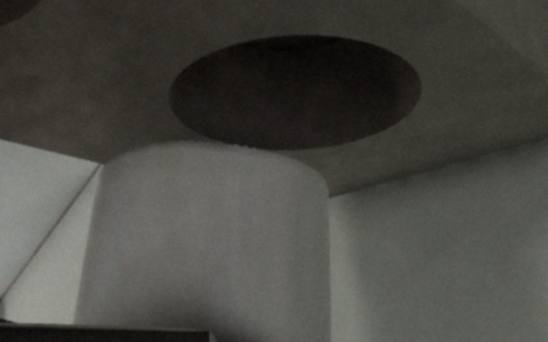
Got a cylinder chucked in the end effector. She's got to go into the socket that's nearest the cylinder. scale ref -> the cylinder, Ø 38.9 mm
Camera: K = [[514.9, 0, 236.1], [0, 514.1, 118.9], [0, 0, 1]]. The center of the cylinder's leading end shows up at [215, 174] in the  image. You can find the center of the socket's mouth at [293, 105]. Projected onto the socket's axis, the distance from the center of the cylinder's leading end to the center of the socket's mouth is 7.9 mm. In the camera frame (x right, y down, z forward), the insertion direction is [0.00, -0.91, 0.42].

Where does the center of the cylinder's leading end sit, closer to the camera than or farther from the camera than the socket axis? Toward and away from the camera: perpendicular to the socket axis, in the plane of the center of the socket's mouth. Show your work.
Leading end at [215, 174], socket at [293, 105]
Gap along the axis ≈ 7.9 mm
Pushed straight in, it lands at [216, 132]
Its miss has a component of 25.8 px farther from the camera
Scale that way ≈ 2.5 px/mm
Offset = 25.8 / 2.5 = 10.3 mm
So: Farther
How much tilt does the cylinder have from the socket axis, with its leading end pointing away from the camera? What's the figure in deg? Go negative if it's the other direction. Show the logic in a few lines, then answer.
Leading end at [215, 174]
20 mm back along its center line: [206, 298]
If it were straight, that would be at [213, 297]
The difference has a component of 0.7 px farther from the camera
At about 0.86 px/mm, that's 0.7 / 0.86 = 0.8 mm
Its rear end leans asin(0.8 / 20) = 2° that way, so its leading end points closer to the camera
So: -2
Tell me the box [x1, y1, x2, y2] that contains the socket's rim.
[168, 35, 421, 150]
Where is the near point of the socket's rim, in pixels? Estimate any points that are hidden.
[303, 33]
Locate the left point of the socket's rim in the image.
[168, 107]
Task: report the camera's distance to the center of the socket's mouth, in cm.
8.2 cm
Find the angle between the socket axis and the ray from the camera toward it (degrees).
64
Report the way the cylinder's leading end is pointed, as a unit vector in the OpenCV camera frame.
[0.06, -0.92, 0.38]
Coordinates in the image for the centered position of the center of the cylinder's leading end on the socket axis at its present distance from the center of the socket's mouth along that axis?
[295, 151]
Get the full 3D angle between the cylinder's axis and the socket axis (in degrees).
4
